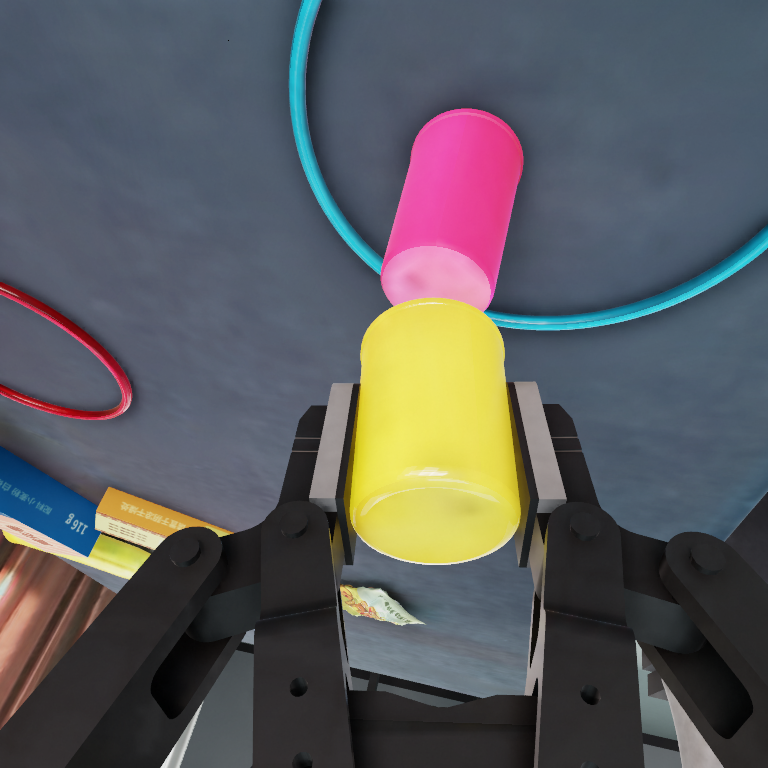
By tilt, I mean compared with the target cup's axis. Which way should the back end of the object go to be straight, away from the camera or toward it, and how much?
Away from the camera, 10 degrees.
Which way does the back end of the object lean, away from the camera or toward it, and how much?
Toward the camera, 10 degrees.
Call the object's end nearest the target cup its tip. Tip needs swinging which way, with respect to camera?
Toward the camera.
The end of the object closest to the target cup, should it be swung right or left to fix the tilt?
It should be swung right.
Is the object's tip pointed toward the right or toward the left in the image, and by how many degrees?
Toward the left, 9°
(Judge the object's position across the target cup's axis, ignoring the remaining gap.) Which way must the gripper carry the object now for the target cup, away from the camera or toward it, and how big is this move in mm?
Toward the camera, 16.7 mm.
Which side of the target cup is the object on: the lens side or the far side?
the far side
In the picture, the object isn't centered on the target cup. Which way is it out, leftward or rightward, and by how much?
Rightward, 2.9 mm
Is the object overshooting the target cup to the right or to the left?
right
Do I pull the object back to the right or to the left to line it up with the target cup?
left
